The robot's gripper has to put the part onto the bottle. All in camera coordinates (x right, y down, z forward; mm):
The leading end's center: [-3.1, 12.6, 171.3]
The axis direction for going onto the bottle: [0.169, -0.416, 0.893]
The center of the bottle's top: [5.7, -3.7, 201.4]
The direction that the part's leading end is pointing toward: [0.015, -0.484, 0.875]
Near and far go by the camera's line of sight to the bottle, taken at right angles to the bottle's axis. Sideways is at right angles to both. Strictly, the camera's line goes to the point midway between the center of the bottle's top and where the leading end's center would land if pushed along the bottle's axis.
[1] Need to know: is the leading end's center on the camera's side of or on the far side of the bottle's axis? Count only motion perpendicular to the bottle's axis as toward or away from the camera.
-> Far side

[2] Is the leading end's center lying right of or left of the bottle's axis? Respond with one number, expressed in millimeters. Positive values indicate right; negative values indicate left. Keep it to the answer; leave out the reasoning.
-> -2

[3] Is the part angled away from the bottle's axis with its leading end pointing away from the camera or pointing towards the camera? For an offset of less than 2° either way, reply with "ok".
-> ok

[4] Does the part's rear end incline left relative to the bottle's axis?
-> No
